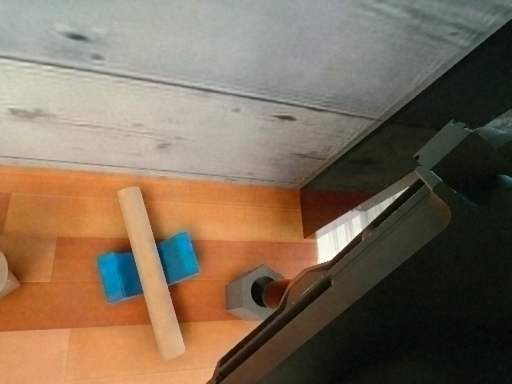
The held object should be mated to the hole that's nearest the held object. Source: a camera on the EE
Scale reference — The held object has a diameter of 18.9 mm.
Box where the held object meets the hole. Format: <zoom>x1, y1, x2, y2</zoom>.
<zoom>230, 240, 330, 340</zoom>
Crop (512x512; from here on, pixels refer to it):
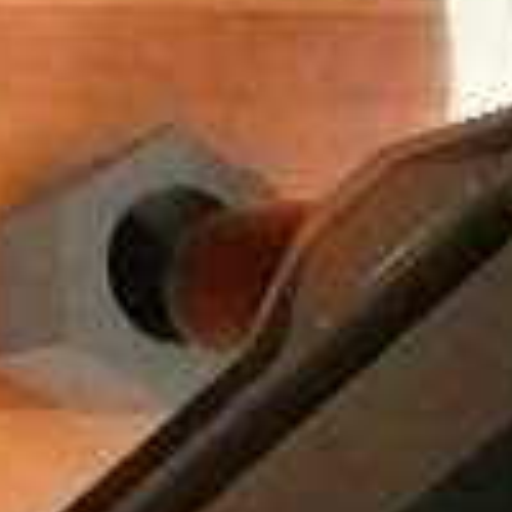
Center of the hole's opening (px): (181, 264)
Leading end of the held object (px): (226, 286)
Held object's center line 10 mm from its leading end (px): (255, 283)
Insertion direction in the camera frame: [-0.32, 0.34, 0.88]
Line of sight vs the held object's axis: 20°
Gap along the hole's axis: 3.4 mm
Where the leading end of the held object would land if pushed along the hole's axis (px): (217, 288)
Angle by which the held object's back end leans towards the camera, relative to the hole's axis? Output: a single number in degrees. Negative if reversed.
2
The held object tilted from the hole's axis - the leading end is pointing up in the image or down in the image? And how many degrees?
2° up
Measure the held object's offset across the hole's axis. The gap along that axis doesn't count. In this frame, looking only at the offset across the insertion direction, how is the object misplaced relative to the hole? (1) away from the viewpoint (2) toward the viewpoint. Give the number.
1
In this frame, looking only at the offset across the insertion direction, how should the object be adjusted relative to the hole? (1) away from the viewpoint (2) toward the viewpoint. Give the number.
2
